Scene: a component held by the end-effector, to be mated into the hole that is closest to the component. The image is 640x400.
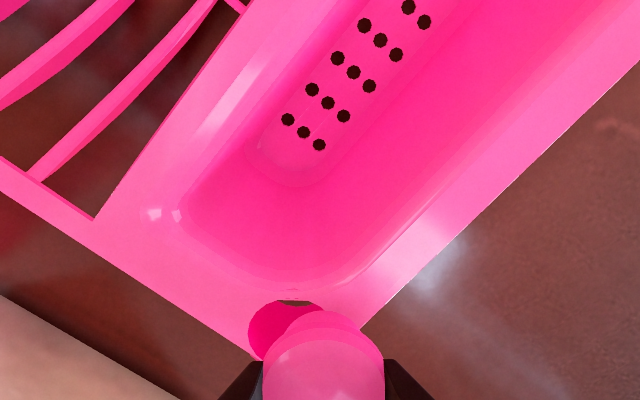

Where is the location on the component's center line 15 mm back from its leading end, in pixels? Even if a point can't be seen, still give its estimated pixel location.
(323,383)
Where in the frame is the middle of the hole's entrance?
(292,335)
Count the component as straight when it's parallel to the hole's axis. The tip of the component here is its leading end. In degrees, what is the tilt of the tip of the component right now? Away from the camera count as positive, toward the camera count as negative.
+10°
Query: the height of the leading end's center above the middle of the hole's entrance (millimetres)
5.7 mm
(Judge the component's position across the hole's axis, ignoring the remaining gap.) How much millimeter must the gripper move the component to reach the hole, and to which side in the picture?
8.3 mm to the left
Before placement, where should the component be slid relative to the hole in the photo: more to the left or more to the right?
It should be slid more to the left.
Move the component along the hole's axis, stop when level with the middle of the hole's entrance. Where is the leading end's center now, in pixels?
(322,336)
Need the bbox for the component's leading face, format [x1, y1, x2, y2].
[280, 310, 365, 387]
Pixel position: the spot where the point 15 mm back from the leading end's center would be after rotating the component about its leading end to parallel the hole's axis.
(323,392)
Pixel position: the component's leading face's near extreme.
(324,310)
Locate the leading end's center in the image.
(323,349)
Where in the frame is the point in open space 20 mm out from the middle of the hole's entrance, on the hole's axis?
(287,389)
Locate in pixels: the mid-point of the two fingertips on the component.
(323,381)
